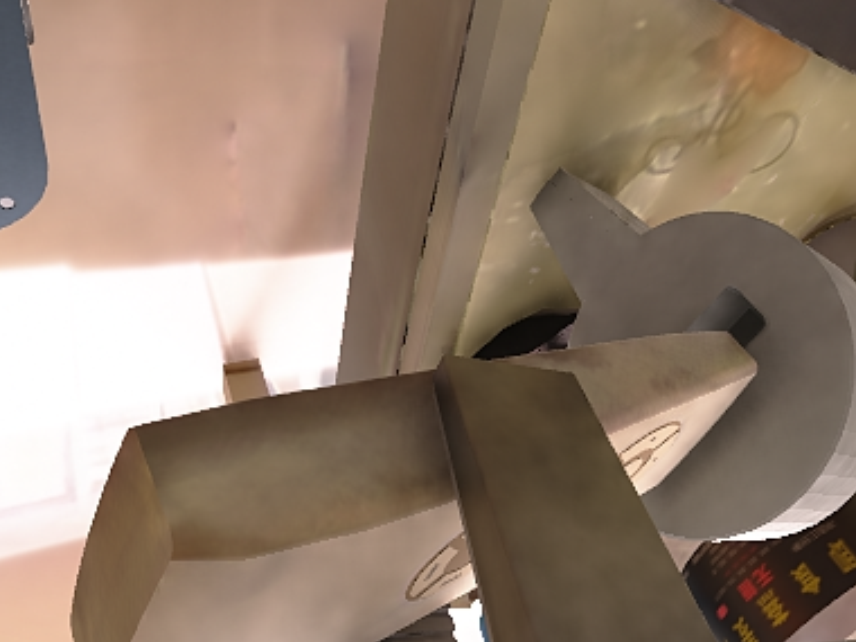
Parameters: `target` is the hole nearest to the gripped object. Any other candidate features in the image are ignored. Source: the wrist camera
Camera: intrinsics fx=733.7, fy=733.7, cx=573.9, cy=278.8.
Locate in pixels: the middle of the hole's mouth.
(687, 367)

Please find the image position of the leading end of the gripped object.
(692, 410)

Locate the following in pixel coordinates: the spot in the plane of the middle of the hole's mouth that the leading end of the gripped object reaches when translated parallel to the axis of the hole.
(704, 413)

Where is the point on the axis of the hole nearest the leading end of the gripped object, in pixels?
(675, 363)

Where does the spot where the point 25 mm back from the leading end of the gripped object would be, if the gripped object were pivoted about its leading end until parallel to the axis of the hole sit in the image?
(636, 398)

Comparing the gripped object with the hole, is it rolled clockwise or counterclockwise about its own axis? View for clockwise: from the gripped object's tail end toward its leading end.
Clockwise

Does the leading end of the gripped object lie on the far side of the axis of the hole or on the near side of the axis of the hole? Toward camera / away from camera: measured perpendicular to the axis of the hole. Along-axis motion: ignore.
Near side

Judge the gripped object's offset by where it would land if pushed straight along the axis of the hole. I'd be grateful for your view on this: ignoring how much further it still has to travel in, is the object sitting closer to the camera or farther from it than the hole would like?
closer

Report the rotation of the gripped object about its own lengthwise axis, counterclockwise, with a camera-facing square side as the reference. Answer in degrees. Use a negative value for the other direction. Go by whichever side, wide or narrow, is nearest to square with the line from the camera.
25

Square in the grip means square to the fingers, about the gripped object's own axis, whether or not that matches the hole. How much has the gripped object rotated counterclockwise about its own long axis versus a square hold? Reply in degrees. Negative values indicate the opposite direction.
-2

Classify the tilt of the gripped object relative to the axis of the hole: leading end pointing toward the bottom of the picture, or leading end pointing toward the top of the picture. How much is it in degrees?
17° up

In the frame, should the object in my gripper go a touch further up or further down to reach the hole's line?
up

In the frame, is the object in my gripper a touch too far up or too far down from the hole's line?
down
